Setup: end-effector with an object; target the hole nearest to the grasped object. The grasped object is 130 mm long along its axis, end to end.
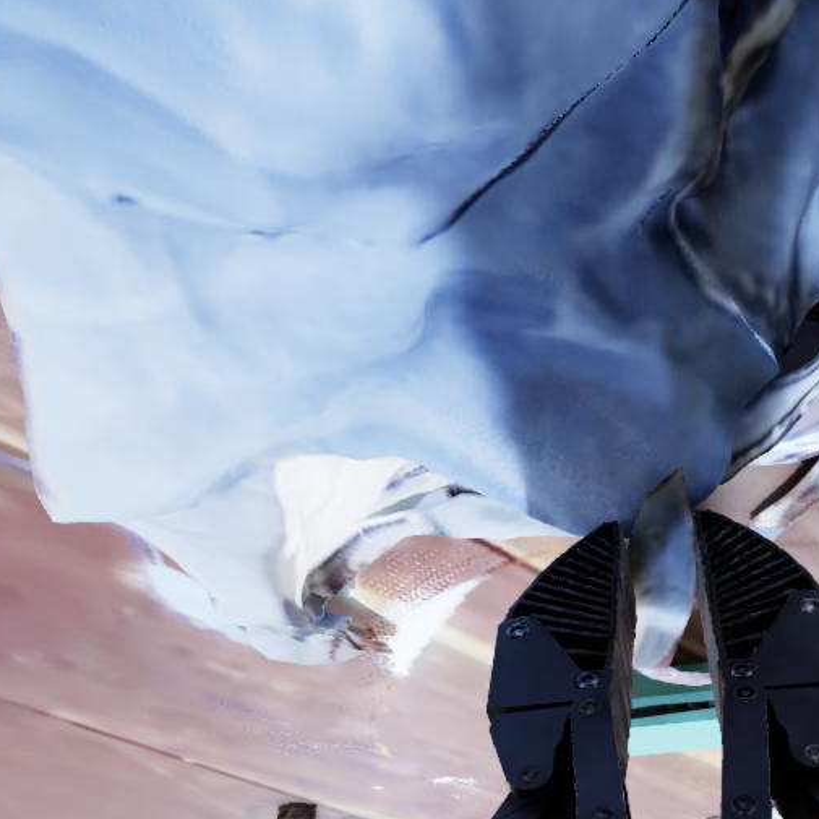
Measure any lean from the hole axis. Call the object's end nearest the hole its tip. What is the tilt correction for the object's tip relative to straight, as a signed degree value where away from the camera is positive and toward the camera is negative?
-2°

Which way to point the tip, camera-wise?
Toward the camera.

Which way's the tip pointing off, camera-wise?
Away from the camera.

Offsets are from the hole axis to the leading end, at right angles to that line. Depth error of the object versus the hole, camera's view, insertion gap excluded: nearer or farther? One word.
farther

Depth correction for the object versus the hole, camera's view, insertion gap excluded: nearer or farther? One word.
nearer

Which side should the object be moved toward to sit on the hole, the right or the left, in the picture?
left

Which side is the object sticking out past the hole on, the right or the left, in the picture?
right

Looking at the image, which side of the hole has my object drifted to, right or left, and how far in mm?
Right, 15.6 mm
